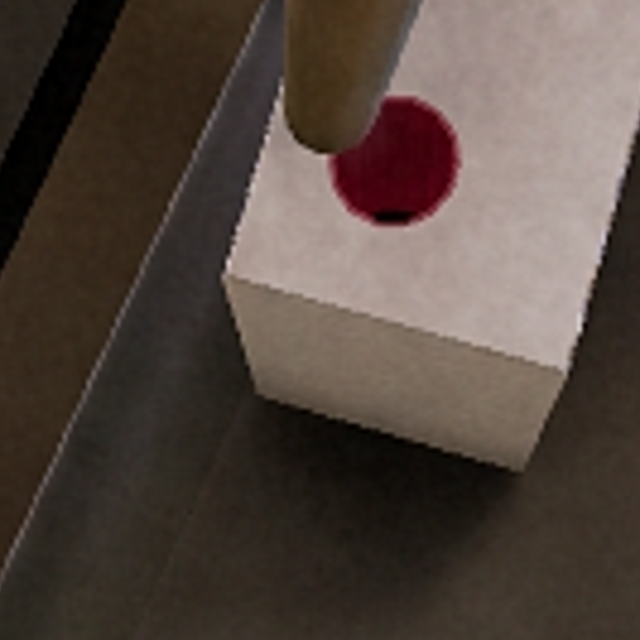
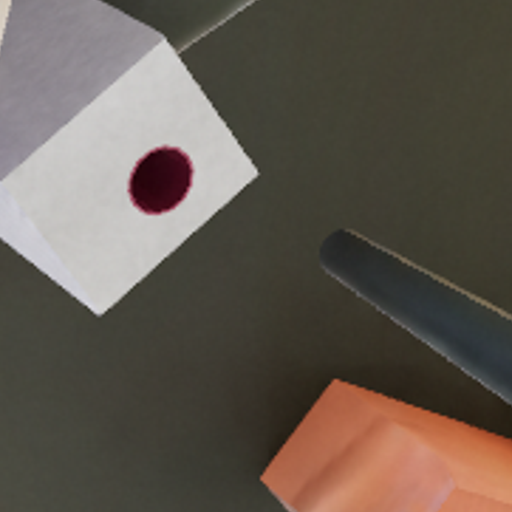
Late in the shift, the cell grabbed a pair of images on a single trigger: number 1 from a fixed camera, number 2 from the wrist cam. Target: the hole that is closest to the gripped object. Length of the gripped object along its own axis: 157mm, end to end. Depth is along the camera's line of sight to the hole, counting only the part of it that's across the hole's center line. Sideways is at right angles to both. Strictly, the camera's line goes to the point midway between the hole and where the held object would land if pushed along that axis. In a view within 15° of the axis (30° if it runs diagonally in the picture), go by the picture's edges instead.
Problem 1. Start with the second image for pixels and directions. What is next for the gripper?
Tilt the gripped object's tail end 4 degrees away from the camera, pivoting on its leading end. Shift the gripped object 3.1 mm down in the image and 3.0 mm towards the camera. Then guide it straight in.
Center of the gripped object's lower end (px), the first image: [329, 112]
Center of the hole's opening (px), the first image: [394, 161]
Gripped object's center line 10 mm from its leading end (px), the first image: [342, 48]
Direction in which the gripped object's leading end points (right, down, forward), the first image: [0.08, 0.18, 0.98]
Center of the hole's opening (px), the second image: [161, 180]
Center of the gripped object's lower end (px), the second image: [335, 248]
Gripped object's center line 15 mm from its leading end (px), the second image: [424, 304]
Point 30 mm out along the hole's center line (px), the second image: [329, 290]
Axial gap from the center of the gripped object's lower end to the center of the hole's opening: 23.6 mm
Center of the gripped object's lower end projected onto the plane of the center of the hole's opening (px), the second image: [202, 166]
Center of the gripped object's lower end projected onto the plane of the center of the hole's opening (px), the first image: [337, 225]
